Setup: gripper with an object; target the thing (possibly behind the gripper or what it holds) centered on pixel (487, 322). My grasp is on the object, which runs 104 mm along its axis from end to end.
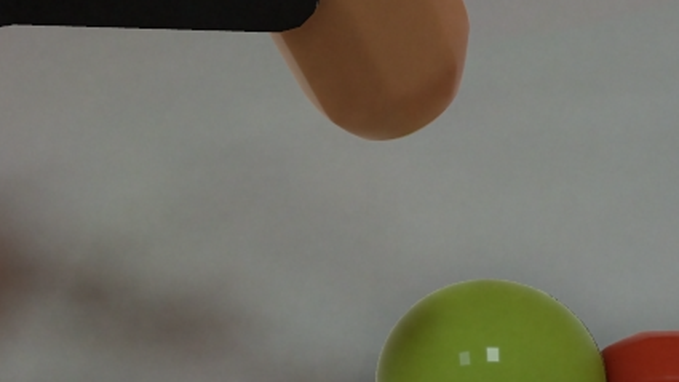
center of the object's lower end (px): [475, 250]
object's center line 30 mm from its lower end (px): [393, 79]
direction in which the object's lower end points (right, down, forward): [0.52, 0.59, 0.62]
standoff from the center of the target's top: 10.7 mm
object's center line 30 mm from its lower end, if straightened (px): [475, 60]
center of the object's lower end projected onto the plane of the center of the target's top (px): [475, 299]

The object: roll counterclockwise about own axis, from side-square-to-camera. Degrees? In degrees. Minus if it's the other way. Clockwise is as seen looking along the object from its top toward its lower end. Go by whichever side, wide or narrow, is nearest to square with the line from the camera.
+15

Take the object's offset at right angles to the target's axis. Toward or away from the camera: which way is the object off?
Away from the camera

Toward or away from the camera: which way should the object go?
Toward the camera

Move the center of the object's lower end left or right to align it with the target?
right

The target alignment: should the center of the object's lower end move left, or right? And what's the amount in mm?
right, 1.7 mm
